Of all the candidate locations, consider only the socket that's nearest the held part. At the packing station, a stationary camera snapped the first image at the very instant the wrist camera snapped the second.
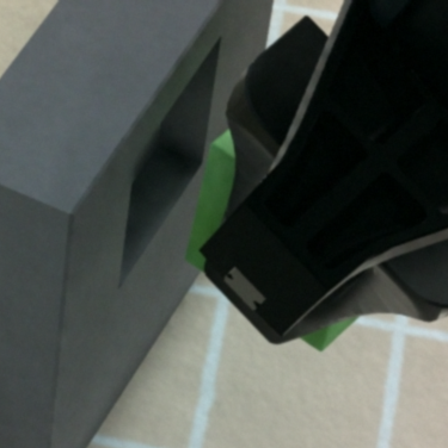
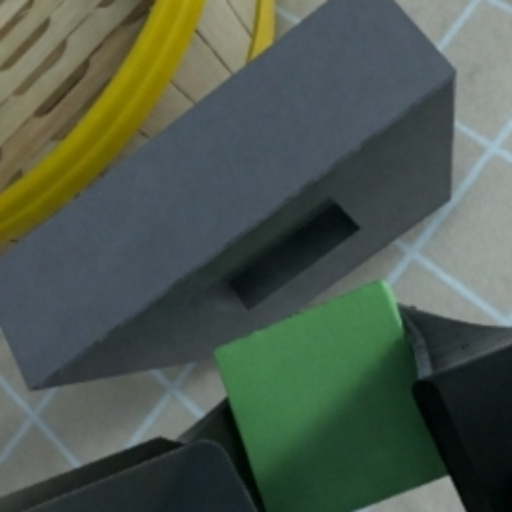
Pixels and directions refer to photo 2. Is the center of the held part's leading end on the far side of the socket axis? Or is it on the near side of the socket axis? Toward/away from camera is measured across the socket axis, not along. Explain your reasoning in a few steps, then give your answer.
Photo 2: leading end at [312, 314], socket at [281, 263]
Photo 1: leading end at [248, 157], socket at [169, 163]
Let g be the gap along the axis, d the offset away from photo 2's camera, and s the offset to the right in photo 2
s ≈ -0.4 mm
In photo 2 it looks 12.7 mm out along the axis: 0.96 g + 0.26 d = 12.7
In photo 1 it looks -7.0 mm across the axis (down is positive): 0.8 d - 0.6 s = -7.0
Solving: g = 15.7 mm, d = -9.0 mm
=> near side
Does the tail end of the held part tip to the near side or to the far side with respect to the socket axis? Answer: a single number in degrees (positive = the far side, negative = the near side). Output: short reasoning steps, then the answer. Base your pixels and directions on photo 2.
If it were straight, the held part would be seen about 81° from end-on
It's seen about 86° from end-on
Its tail end leans 86 - 81 = 5° to the far side, so its leading end points to the near side
=> 5
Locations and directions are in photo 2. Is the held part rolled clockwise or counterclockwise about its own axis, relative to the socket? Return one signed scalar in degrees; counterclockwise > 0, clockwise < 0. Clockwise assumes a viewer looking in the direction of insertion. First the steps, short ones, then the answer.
Across its leading end, its midline runs from [240, 344] to [387, 282]
Matched to the socket, that would run from [241, 344] to [386, 282]
So it's rolled about 2° clockwise
=> -2
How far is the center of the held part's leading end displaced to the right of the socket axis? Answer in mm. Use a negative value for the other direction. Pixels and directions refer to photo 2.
-0.4
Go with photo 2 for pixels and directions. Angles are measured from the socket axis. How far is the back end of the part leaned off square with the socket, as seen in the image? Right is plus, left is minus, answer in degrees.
-12°
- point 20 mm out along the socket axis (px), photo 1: [260, 200]
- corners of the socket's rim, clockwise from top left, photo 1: [221, 34], [202, 164], [118, 290], [133, 161]
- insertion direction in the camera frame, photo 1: [-0.89, -0.39, 0.23]
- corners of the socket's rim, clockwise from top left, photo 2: [175, 310], [330, 195], [361, 228], [247, 312]
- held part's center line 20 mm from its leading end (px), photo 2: [348, 406]
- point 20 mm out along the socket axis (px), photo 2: [327, 334]
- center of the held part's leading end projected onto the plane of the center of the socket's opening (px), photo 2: [274, 255]
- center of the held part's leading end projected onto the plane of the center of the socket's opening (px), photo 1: [177, 127]
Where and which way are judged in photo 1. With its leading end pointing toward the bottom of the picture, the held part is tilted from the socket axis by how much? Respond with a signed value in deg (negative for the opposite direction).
-10
